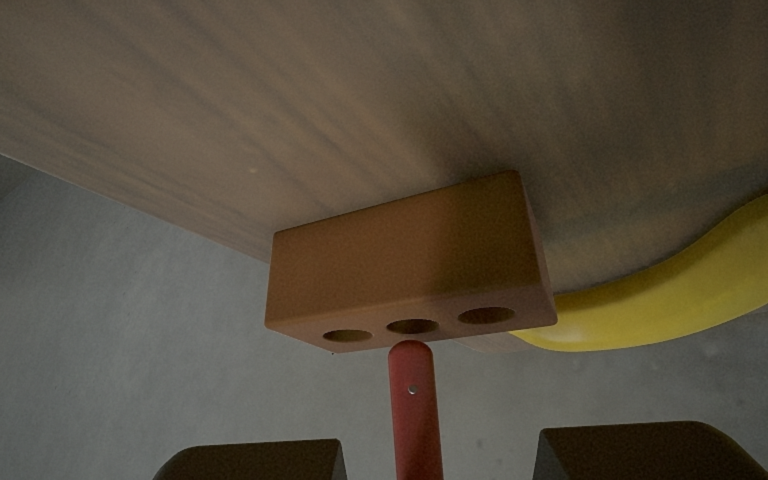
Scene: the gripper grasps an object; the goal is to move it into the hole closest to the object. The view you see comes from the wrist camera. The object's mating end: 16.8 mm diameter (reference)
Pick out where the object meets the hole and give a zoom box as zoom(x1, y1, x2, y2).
zoom(290, 280, 490, 480)
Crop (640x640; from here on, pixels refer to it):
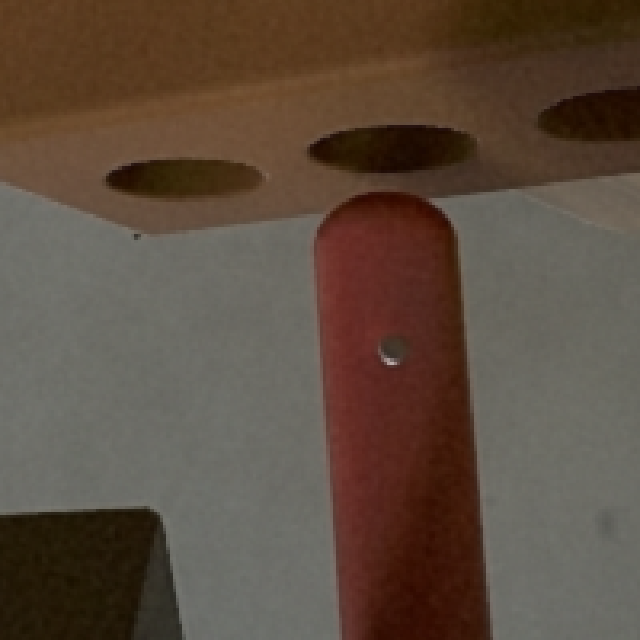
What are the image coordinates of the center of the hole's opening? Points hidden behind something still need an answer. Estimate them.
(393,149)
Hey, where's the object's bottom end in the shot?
(381,196)
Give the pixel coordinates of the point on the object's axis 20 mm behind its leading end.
(395,375)
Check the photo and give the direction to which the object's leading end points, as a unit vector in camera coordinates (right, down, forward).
[-0.05, -0.88, 0.47]
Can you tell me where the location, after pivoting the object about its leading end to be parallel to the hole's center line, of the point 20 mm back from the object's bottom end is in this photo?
(392,376)
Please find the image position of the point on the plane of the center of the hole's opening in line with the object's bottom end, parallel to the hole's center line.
(378,153)
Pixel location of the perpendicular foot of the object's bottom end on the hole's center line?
(396,192)
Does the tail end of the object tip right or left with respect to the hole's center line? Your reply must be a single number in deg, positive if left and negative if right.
-1
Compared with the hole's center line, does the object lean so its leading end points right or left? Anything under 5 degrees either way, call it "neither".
neither
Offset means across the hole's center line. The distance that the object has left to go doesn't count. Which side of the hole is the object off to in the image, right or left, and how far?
Left, 1.8 mm
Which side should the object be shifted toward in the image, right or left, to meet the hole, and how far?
Right, 1.8 mm
